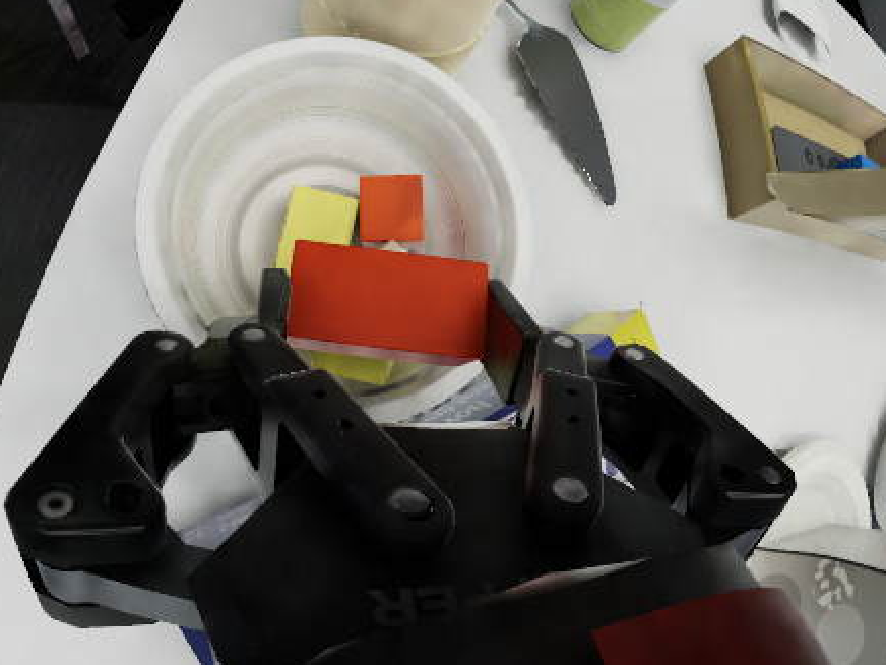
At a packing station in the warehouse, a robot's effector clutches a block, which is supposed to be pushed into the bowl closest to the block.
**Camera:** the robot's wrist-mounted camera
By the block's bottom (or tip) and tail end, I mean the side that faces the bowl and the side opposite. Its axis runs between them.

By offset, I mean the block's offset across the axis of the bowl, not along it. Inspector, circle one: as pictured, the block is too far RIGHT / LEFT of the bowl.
Right
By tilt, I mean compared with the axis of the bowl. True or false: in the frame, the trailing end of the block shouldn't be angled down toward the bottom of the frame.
False
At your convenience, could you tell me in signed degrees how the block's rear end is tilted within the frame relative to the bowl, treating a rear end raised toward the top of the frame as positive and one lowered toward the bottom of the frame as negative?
+5°
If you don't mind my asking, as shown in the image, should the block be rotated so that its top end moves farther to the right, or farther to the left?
Its top end should move 5° farther to the right.
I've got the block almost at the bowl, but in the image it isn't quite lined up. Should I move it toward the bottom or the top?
top
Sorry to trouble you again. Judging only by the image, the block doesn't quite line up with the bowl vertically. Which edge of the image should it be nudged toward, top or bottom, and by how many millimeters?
Top, 39.3 mm
